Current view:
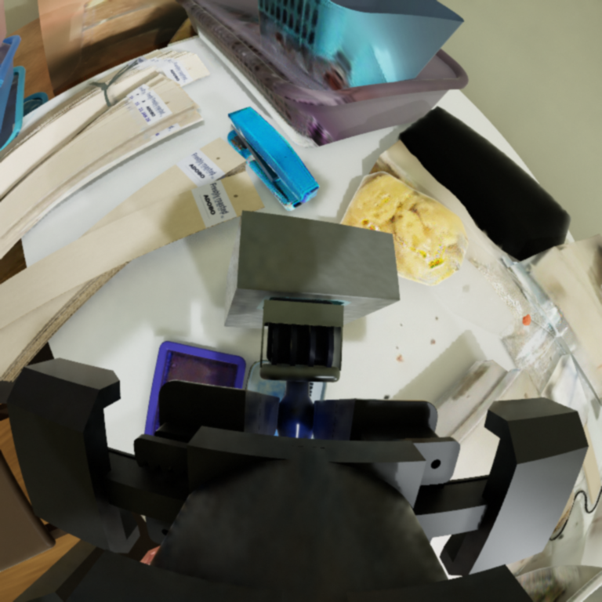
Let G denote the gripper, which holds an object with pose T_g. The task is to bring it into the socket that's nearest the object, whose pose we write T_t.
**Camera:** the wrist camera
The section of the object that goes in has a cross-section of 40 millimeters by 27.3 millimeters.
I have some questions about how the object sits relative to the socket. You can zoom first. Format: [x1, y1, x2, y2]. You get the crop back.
[170, 280, 430, 540]
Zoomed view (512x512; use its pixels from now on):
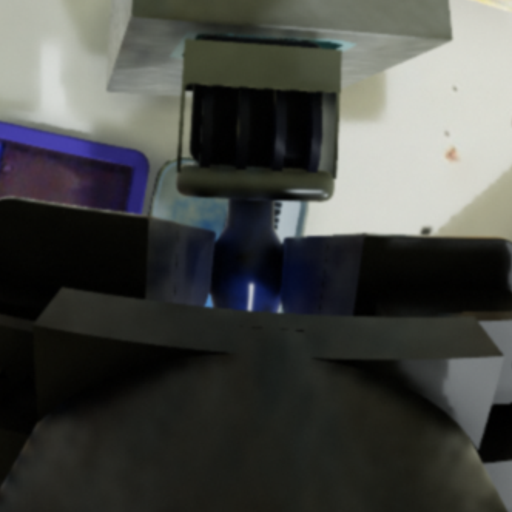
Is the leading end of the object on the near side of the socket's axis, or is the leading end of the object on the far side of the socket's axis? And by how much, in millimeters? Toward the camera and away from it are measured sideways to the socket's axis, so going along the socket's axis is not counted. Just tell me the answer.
21.3 mm to the near side
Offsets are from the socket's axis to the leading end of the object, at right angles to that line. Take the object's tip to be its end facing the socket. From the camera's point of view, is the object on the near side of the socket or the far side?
The near side.
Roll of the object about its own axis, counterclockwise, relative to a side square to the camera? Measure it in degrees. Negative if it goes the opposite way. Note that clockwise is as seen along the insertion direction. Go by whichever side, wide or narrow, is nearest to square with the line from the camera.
-7
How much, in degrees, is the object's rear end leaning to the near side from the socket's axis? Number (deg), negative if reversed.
-5
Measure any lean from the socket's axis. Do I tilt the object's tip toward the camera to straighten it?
No.
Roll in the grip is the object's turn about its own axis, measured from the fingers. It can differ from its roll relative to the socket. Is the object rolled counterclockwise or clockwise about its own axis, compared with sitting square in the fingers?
clockwise
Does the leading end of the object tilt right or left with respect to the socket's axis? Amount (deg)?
3° right
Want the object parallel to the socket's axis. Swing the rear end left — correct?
no
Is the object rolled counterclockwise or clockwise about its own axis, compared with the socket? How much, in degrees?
10° counterclockwise
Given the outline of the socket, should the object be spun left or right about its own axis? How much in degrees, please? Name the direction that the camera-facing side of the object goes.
10° right
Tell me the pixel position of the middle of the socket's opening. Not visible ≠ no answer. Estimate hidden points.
(259, 50)
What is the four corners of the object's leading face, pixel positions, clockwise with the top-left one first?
(201, 31), (323, 40), (311, 48), (199, 40)
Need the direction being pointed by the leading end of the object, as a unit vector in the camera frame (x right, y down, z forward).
[0.05, -0.98, 0.17]
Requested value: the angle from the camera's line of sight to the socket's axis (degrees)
76
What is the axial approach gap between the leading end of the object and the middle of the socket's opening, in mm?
2.4
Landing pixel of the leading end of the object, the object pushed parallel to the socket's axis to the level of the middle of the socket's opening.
(259, 31)
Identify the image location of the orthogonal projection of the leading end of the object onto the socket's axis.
(260, 58)
